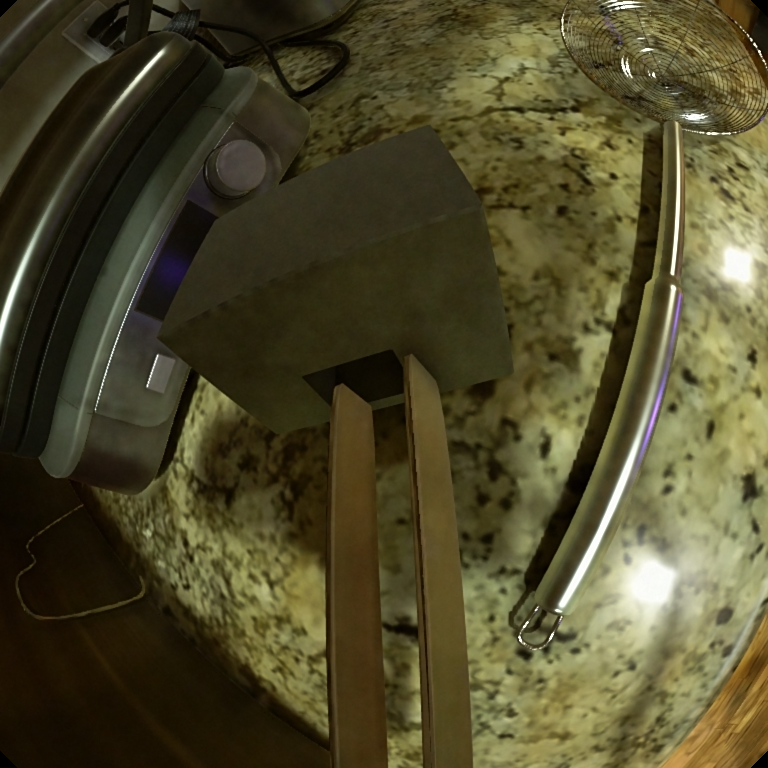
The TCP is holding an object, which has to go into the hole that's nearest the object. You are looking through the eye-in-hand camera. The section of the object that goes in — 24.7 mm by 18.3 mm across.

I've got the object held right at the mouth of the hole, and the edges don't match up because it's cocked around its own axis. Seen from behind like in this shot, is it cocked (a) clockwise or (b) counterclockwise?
b
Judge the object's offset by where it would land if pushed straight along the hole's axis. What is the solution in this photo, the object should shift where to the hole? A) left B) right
A
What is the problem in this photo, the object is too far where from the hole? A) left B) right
B
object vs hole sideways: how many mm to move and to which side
7.2 mm, left
